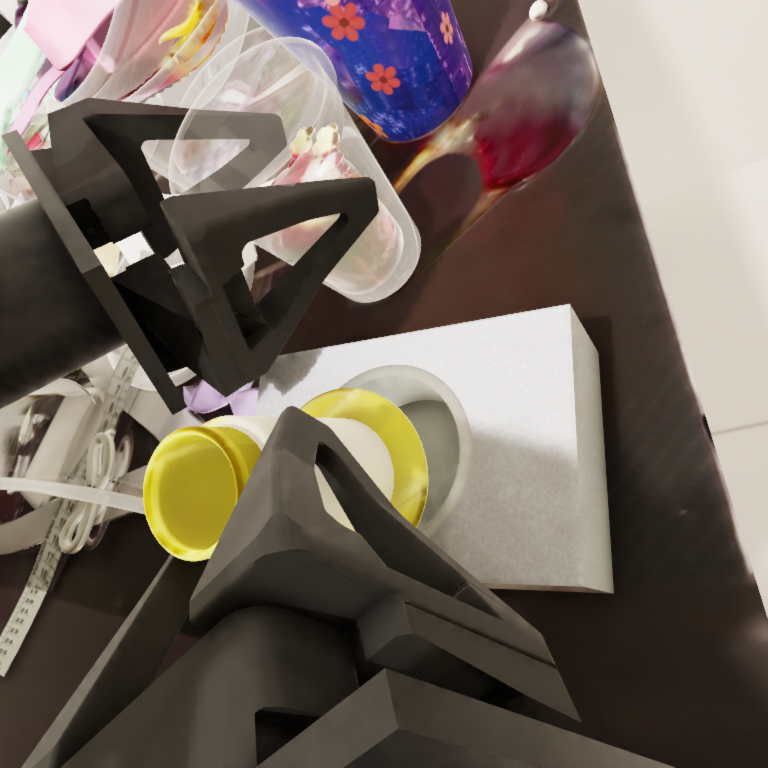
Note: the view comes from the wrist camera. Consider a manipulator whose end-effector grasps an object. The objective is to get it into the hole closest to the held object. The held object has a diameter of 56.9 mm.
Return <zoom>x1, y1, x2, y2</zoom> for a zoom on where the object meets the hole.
<zoom>130, 250, 570, 690</zoom>
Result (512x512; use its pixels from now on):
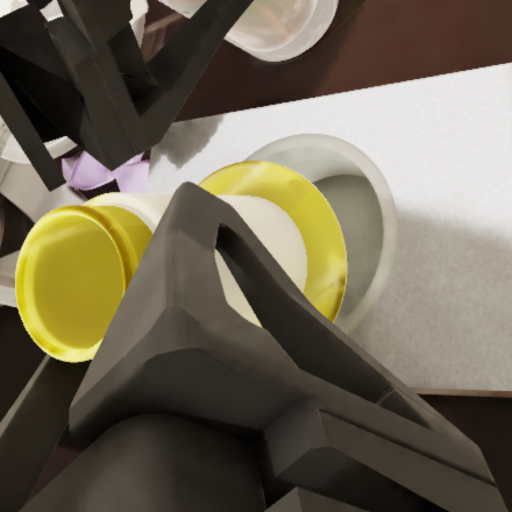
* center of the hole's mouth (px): [291, 240]
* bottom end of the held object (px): [253, 263]
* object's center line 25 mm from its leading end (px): [200, 269]
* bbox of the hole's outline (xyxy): [210, 146, 383, 341]
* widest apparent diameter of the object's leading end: 208 px
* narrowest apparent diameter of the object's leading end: 176 px
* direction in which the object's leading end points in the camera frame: [0.47, 0.08, 0.88]
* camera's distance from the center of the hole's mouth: 21.4 cm

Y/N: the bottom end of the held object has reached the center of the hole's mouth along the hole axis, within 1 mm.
no
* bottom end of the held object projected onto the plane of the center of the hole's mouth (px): [279, 273]
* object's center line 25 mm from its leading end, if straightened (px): [199, 243]

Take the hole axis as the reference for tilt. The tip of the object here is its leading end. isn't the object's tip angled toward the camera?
no

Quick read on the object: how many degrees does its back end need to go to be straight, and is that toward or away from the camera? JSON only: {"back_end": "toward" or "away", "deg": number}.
{"back_end": "away", "deg": 7}

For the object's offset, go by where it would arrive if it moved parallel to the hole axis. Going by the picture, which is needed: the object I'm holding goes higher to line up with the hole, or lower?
higher

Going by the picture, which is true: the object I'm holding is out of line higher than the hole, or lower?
lower

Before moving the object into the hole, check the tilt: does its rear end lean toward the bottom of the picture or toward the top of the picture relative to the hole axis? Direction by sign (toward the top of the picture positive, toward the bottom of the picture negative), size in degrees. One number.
-13

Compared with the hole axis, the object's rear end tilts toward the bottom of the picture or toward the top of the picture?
down
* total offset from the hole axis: 10 mm
